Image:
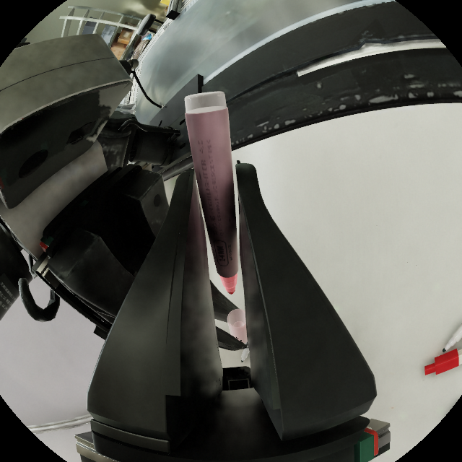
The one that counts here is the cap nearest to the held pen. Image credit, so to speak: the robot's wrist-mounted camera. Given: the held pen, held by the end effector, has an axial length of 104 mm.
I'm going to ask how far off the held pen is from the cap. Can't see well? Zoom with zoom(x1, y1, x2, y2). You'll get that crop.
zoom(170, 240, 270, 340)
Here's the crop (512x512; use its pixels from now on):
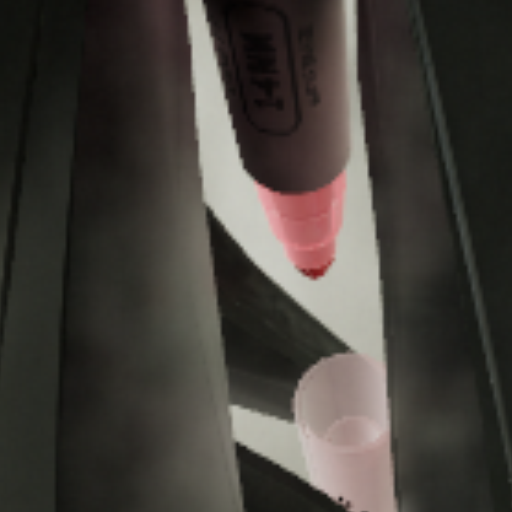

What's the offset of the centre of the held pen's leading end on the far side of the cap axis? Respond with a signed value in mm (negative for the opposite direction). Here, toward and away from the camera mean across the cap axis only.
17

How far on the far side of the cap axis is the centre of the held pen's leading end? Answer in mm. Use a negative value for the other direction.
17

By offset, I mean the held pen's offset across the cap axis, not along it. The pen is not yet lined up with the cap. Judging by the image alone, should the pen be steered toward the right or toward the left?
Toward the right
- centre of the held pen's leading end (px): (313, 273)
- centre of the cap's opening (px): (349, 402)
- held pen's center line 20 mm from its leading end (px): (299, 184)
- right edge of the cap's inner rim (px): (397, 394)
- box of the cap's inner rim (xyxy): [301, 359, 397, 446]
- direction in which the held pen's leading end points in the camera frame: [0.07, 0.72, 0.69]
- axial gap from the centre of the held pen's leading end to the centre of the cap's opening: 1 mm
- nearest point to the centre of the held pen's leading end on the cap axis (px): (348, 399)
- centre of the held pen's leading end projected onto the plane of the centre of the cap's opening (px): (313, 277)
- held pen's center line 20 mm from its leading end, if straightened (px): (299, 184)
